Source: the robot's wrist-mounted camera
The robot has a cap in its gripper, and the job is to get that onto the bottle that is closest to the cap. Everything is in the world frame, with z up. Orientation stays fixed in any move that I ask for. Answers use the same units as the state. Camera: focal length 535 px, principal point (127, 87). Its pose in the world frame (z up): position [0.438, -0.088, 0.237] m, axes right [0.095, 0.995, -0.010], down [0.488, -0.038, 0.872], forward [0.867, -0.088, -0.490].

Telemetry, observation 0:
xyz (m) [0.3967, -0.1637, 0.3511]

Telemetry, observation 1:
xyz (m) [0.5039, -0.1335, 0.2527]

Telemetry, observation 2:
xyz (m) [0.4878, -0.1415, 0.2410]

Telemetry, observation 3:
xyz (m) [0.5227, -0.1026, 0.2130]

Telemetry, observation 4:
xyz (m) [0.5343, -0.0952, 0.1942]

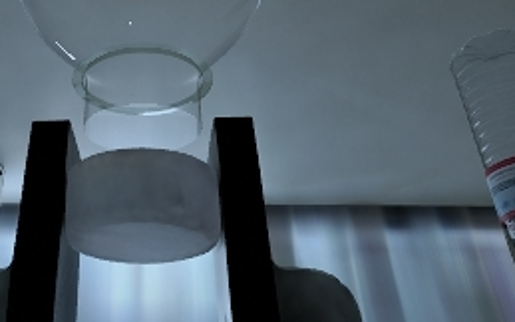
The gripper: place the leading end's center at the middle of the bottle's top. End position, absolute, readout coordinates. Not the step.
[0.5324, -0.0949, 0.1848]

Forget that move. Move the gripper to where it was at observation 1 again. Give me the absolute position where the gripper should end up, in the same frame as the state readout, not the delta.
[0.5039, -0.1335, 0.2527]

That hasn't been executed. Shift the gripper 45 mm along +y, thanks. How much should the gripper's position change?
[0.0000, 0.0450, 0.0000]
